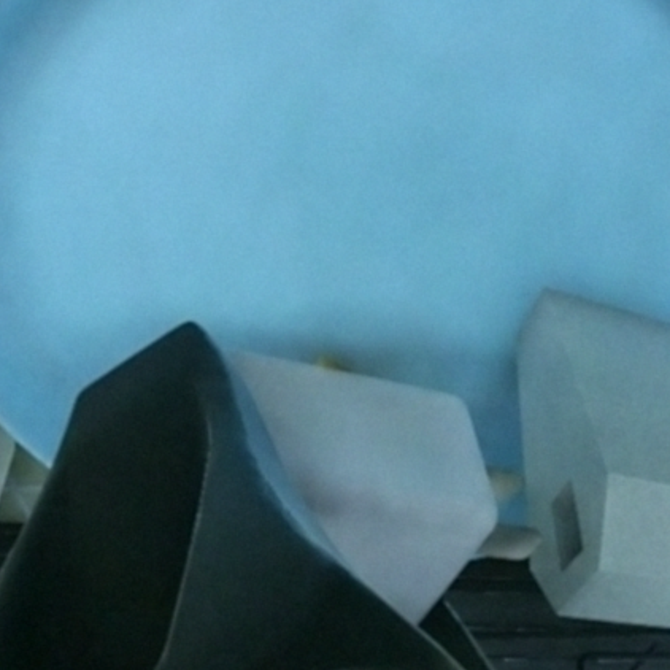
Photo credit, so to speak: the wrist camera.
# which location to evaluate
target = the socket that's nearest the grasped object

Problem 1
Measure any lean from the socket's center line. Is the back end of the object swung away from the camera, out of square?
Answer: No
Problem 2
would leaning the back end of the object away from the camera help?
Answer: yes
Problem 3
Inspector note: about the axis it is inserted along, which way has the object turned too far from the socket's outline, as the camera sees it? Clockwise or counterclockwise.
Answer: counterclockwise
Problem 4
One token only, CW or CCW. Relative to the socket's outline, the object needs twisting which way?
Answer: CW
